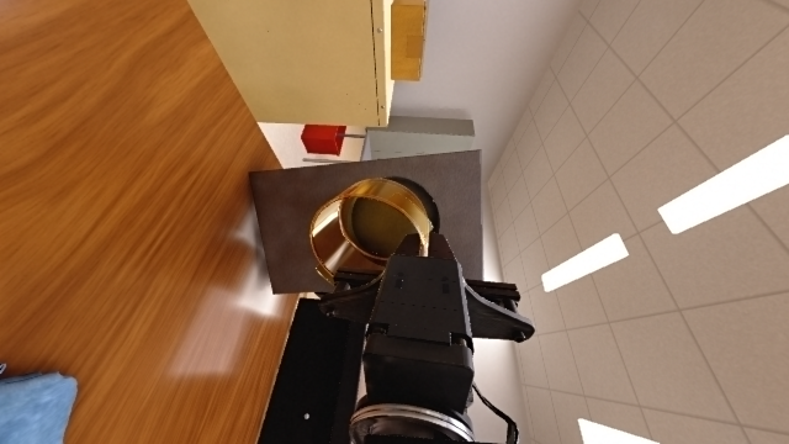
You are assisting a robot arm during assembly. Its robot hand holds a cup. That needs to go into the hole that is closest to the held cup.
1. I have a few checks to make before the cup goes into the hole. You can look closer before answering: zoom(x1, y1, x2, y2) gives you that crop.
zoom(280, 110, 490, 320)
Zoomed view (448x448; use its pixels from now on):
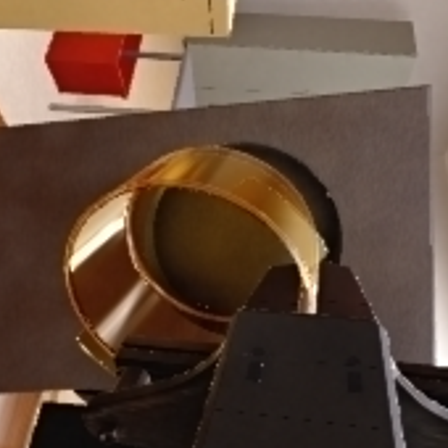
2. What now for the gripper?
Tilt the cup's tail end 10° right and 19° up in the image, pivoting on its leading end. Shift the cup 8.1 mm right and 5.2 mm down in the image. Then push it straight in.
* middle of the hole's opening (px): (242, 243)
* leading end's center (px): (218, 241)
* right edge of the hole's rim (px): (342, 244)
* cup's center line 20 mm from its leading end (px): (203, 268)
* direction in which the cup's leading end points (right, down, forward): [0.22, -0.49, 0.85]
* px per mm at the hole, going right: 2.3
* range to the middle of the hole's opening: 21.4 cm
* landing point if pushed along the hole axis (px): (223, 231)
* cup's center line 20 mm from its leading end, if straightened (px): (212, 252)
